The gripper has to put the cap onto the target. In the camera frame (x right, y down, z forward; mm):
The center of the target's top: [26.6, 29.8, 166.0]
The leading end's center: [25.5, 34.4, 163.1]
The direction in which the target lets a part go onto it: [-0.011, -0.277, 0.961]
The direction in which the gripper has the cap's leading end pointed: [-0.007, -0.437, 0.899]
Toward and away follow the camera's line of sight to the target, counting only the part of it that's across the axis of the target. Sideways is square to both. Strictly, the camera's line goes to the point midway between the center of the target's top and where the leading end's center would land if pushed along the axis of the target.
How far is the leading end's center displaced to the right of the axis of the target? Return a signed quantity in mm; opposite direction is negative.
-2.2

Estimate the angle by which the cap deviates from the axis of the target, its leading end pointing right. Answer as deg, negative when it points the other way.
4

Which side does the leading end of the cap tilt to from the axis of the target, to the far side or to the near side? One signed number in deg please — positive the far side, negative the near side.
-9

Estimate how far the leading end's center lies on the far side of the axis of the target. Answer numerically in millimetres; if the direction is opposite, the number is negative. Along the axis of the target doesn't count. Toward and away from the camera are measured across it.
3.0
